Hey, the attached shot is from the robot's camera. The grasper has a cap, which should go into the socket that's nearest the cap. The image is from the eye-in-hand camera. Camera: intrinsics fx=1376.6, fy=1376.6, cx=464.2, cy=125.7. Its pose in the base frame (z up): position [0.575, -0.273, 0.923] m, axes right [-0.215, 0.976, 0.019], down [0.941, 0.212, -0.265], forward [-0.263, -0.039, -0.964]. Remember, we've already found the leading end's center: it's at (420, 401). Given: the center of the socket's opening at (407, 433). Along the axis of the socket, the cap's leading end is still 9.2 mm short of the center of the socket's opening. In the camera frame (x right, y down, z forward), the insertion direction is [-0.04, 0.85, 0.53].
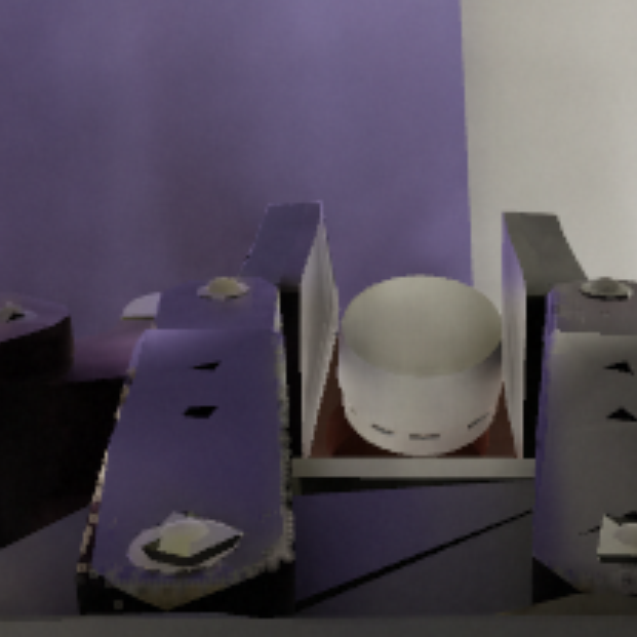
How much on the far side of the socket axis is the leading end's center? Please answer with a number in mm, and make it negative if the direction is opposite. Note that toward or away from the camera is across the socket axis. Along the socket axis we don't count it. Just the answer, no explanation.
-3
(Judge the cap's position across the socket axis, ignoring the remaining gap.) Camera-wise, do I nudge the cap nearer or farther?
farther
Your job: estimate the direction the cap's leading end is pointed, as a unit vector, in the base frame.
[0.68, 0.12, -0.72]
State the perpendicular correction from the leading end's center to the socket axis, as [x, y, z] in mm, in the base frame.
[-2.1, -2.1, -2.2]
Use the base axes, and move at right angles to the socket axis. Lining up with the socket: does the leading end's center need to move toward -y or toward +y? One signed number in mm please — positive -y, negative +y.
2
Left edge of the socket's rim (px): (325, 431)
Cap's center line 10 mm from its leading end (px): (421, 343)
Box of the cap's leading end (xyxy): [343, 351, 496, 456]
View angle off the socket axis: 45 degrees
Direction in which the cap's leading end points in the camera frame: [-0.04, 0.86, 0.51]
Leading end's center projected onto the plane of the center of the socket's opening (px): (418, 450)
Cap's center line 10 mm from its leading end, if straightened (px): (421, 344)
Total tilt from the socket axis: 1 degree
